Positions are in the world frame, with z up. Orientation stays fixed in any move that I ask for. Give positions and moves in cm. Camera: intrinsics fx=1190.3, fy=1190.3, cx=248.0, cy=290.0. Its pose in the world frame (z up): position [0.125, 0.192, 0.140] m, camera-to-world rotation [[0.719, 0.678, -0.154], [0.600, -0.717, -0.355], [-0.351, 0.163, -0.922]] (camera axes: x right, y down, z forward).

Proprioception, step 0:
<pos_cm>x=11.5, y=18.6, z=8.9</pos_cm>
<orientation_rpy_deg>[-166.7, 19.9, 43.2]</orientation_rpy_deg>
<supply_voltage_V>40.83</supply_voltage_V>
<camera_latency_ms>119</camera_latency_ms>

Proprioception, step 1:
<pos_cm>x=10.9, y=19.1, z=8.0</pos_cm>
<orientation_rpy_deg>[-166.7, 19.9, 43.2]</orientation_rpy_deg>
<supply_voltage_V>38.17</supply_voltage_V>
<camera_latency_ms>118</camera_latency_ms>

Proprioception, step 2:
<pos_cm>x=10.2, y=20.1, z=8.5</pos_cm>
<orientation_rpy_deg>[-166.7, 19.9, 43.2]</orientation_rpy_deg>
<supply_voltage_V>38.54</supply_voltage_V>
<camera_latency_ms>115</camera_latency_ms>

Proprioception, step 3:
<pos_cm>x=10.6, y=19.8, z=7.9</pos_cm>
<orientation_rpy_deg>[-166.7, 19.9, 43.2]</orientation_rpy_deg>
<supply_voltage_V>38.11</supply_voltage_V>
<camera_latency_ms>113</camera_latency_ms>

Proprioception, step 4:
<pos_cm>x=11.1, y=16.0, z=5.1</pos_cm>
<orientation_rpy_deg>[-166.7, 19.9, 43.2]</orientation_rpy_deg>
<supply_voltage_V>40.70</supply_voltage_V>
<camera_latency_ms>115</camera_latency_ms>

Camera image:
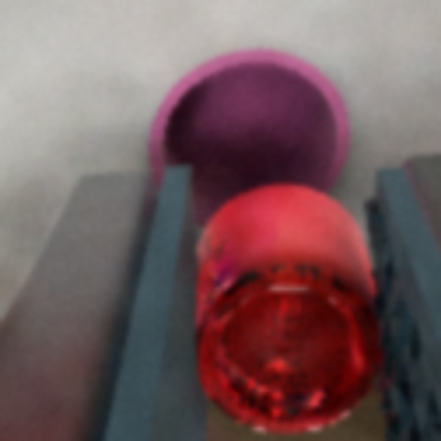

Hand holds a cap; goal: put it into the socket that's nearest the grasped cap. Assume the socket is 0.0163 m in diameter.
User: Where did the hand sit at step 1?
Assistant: x=10.9, y=19.1, z=8.0

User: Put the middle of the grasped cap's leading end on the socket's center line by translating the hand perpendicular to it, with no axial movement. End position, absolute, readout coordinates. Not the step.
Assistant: x=10.9, y=16.3, z=5.3
